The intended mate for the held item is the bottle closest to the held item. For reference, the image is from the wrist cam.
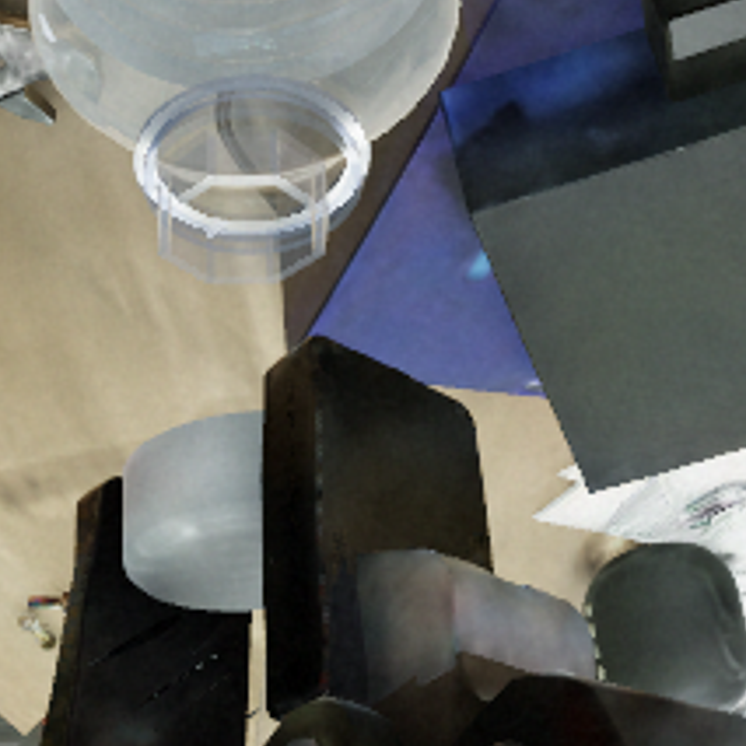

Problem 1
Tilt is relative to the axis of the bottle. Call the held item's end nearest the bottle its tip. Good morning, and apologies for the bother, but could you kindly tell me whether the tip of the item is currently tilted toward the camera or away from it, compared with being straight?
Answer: Toward
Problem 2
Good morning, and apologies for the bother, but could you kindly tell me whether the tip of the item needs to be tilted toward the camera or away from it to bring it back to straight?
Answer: Away
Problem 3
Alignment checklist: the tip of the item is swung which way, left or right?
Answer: left
